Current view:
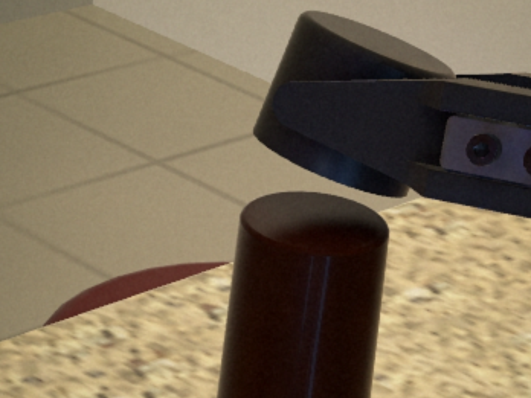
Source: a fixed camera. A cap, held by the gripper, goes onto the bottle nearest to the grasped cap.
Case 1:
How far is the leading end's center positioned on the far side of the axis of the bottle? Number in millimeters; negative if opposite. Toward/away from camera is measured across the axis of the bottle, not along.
3.8
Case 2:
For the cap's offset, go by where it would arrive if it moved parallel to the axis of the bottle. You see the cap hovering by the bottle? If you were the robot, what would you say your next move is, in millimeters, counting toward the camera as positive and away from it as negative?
+3.8 mm
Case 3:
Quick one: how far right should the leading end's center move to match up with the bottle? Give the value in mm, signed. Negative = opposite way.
-1.5
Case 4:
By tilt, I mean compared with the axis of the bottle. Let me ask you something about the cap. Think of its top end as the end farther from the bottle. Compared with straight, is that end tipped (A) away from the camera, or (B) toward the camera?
A
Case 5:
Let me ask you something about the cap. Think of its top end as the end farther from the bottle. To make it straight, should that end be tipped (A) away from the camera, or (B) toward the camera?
B
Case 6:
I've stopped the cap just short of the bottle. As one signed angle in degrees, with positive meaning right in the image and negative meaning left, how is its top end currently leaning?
15°
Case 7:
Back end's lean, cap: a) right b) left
a
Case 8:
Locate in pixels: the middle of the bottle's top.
[315, 220]
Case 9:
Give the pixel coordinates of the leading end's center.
[330, 161]
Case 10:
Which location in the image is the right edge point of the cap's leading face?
[408, 192]
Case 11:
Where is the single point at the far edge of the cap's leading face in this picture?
[328, 143]
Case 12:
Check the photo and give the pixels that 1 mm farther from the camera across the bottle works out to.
2.2
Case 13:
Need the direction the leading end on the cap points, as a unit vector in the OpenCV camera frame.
[-0.38, 0.89, 0.25]
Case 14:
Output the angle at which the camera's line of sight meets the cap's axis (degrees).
79
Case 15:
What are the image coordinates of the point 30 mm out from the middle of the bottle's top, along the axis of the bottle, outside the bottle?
[333, 68]
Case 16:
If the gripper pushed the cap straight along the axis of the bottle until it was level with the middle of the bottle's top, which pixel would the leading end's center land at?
[324, 212]
